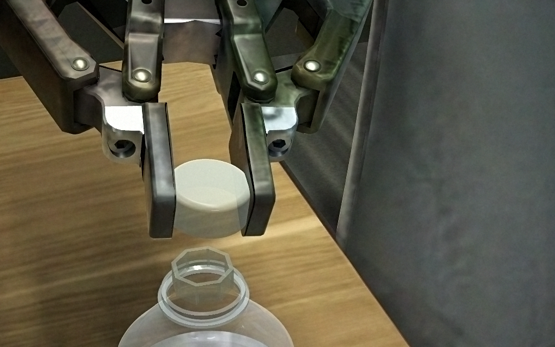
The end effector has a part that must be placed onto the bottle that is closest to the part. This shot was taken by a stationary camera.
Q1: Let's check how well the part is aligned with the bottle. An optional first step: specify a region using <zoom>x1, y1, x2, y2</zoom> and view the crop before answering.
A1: <zoom>100, 137, 310, 347</zoom>
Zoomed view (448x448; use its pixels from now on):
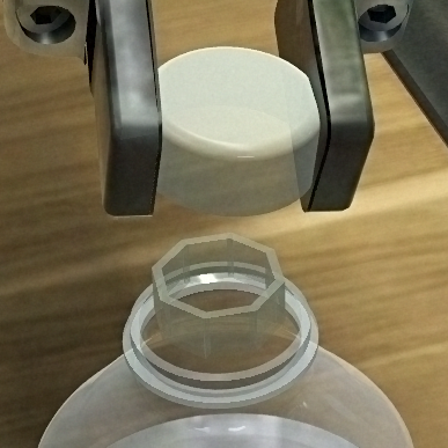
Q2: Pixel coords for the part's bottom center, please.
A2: (228, 159)
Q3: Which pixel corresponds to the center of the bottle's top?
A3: (218, 274)
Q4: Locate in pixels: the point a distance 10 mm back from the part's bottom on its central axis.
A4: (233, 102)
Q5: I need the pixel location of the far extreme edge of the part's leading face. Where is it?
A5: (226, 105)
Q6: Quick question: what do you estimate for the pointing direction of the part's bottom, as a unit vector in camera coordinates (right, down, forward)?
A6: [-0.12, 0.81, 0.58]
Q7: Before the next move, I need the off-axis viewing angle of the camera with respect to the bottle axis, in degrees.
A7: 50 degrees
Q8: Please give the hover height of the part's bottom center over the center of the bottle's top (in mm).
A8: 24.3 mm
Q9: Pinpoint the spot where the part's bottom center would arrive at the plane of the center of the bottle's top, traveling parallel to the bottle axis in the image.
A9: (231, 291)
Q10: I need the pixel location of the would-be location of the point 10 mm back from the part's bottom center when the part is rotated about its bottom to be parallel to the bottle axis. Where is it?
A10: (226, 101)
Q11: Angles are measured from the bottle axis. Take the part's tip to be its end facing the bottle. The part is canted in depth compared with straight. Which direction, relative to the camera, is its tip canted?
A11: Away from the camera
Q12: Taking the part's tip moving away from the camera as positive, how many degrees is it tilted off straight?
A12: 2°
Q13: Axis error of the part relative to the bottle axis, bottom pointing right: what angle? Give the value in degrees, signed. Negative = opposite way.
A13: -6
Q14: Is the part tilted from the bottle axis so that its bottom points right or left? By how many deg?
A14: left, 6 degrees
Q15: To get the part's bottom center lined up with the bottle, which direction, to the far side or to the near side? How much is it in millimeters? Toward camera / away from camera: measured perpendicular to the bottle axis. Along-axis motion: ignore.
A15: far side, 4.0 mm
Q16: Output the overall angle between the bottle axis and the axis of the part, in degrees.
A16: 6 degrees
